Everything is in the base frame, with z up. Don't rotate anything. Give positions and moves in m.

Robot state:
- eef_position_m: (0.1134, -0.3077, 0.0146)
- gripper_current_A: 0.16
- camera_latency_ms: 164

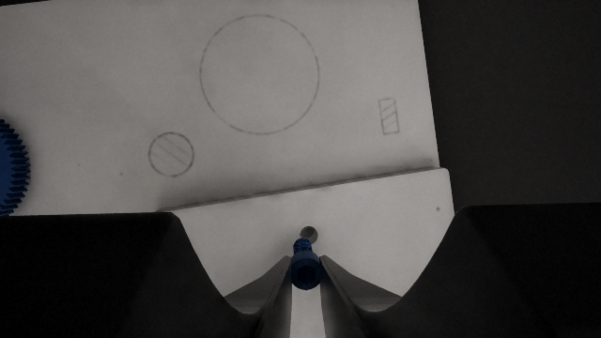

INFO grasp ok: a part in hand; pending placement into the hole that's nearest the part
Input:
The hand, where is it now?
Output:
(0.1134, -0.3077, 0.0146)
